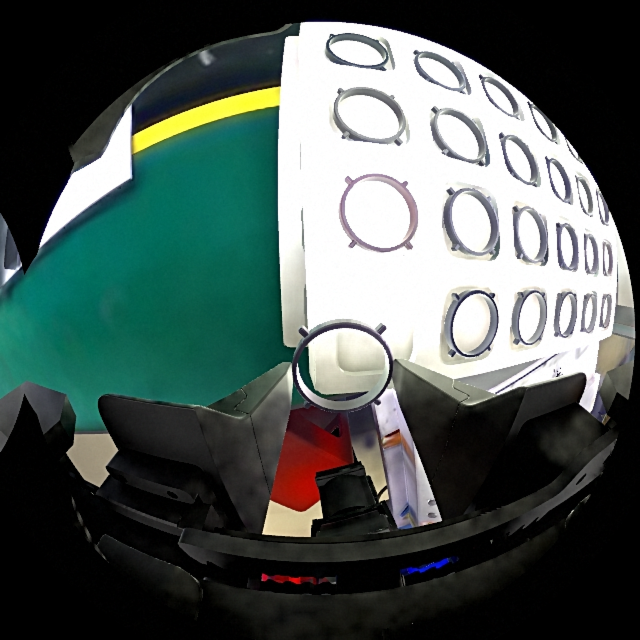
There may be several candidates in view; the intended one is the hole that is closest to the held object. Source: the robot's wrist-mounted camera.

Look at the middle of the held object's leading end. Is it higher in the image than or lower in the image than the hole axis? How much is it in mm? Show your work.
Leading end at [342, 365], hole at [379, 330]
Gap along the axis ≈ 22.0 mm
Pushed straight in, it lands at [334, 351]
Its miss has a component of 19.3 px down in the image
Scale that way ≈ 1.74 px/mm
Offset = 19.3 / 1.74 = 11.1 mm
=> 11.1 mm lower
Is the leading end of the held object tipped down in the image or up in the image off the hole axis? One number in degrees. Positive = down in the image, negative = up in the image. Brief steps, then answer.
Leading end at [342, 365]
10 mm back along its center line: [344, 375]
If it were straight, that would be at [346, 372]
The difference has a component of 2.5 px down in the image
At about 2.12 px/mm, that's 2.5 / 2.12 = 1.2 mm
Its back end leans asin(1.2 / 10) = 7° that way, so its leading end points up in the image
=> -7
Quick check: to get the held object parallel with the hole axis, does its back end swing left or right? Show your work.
Leading end at [342, 365]
10 mm back along its center line: [344, 375]
If it were straight, that would be at [346, 372]
The difference has a component of 2.3 px left
At about 2.26 px/mm, that's 2.3 / 2.26 = 1.0 mm
Its back end leans asin(1.0 / 10) = 6° that way, so its leading end points right
=> right
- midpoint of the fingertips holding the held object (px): [339, 372]
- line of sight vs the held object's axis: 27 deg
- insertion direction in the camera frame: [-0.11, -0.17, 0.98]
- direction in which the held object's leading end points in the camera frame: [0.00, -0.28, 0.96]
